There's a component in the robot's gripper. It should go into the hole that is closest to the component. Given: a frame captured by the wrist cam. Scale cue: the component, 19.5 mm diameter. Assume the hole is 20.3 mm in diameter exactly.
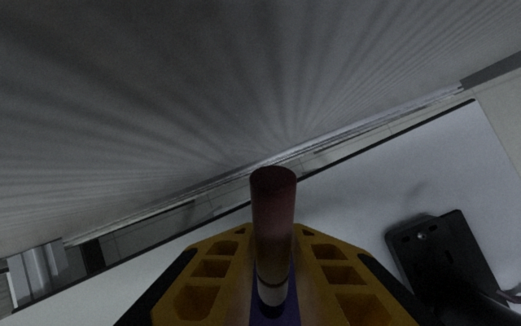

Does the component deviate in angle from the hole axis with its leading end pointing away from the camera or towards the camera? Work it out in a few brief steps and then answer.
Leading end at (272, 288)
50 mm back along its center line: (272, 237)
If it were straight, that would be at (280, 236)
The difference has a component of 3.1 px towards the camera
At about 1.62 px/mm, that's 3.1 / 1.62 = 1.9 mm
Its back end leans asin(1.9 / 50) = 2° that way, so its leading end points away from the camera
Answer: Away
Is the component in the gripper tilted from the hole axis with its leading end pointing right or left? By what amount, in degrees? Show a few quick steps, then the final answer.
Leading end at (272, 288)
50 mm back along its center line: (272, 237)
If it were straight, that would be at (280, 236)
The difference has a component of 7.5 px left
At about 1.95 px/mm, that's 7.5 / 1.95 = 3.8 mm
Its back end leans asin(3.8 / 50) = 4° that way, so its leading end points right
Answer: Right, 4°
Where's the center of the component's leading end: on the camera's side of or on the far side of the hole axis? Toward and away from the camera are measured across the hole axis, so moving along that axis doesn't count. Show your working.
Leading end at (272, 288), hole at (271, 300)
Gap along the axis ≈ 20.5 mm
Pushed straight in, it lands at (270, 303)
Its miss has a component of 3.5 px towards the camera
Scale that way ≈ 1.66 px/mm
Offset = 3.5 / 1.66 = 2.1 mm
Answer: Camera's side
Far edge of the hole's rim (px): (273, 285)
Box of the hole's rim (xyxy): [257, 284, 285, 319]
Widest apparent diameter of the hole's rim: 34 px
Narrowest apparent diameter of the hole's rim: 27 px
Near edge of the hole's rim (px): (268, 318)
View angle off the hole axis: 23°
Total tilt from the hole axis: 5°
